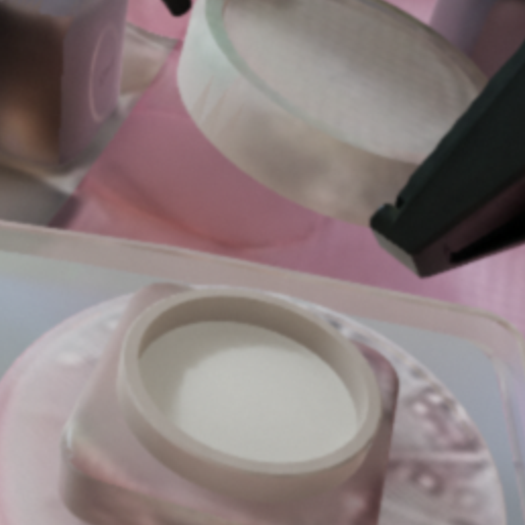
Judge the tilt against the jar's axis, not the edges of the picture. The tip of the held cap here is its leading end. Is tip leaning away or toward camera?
away

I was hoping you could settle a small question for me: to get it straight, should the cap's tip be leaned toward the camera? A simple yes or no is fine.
Yes

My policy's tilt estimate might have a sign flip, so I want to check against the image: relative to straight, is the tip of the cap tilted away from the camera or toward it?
The tip is tilted away from the camera.

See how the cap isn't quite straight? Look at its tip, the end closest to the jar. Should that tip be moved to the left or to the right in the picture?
Right

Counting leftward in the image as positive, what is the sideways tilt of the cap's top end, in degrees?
-8°

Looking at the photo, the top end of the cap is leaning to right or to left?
right

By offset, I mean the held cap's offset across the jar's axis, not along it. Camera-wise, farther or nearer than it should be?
Farther

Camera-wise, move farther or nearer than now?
Nearer

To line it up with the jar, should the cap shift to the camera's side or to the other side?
the camera's side
